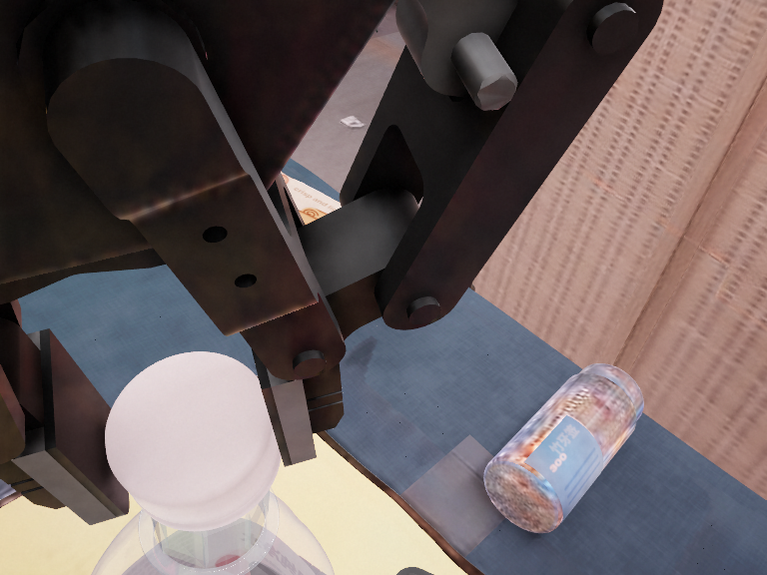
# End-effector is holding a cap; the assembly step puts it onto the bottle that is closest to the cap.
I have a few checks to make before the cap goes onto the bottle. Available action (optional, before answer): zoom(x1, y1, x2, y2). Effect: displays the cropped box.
zoom(70, 315, 330, 575)
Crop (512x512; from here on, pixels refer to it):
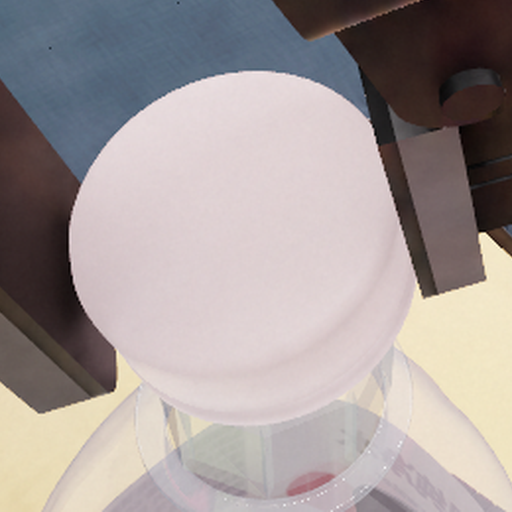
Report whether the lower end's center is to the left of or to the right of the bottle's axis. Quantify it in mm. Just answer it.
left, 0.4 mm
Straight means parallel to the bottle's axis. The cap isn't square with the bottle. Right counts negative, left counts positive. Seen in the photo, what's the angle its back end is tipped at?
10.9°
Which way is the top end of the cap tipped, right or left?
It's tipped left.
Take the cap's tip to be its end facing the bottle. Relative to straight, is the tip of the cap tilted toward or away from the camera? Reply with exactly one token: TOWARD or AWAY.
AWAY
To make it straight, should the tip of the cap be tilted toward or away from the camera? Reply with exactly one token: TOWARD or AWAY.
TOWARD
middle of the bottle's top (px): (273, 326)
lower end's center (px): (267, 273)
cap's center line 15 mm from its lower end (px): (235, 217)
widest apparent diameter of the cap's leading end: 317 px
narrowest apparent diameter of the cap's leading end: 272 px
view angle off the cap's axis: 25.0°
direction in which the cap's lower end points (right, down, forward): [0.00, 0.56, 0.83]
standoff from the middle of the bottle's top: 9.8 mm
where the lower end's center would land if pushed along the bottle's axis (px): (269, 325)
